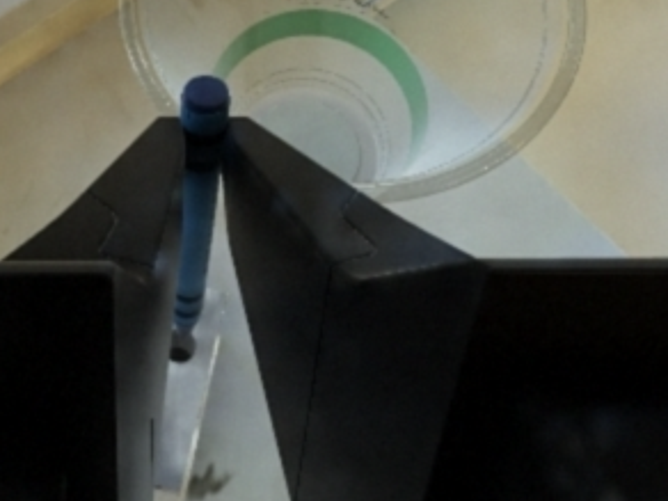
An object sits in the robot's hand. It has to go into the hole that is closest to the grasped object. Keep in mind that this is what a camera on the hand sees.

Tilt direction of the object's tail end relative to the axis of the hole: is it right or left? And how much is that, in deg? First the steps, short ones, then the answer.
Leading end at (184, 332)
50 mm back along its center line: (194, 218)
If it were straight, that would be at (198, 233)
The difference has a component of 5.7 px left
At about 5.14 px/mm, that's 5.7 / 5.14 = 1.1 mm
Its tail end leans asin(1.1 / 50) = 1° that way, so its leading end points right
Answer: 1° left
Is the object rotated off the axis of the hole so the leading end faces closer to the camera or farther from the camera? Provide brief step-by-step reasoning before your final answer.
Leading end at (184, 332)
50 mm back along its center line: (194, 218)
If it were straight, that would be at (198, 233)
The difference has a component of 15.2 px farther from the camera
At about 4.54 px/mm, that's 15.2 / 4.54 = 3.3 mm
Its tail end leans asin(3.3 / 50) = 4° that way, so its leading end points closer to the camera
Answer: closer
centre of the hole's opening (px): (179, 345)
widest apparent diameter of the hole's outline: 34 px
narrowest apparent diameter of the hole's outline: 33 px
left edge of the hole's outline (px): (162, 342)
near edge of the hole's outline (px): (176, 362)
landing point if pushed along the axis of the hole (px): (182, 343)
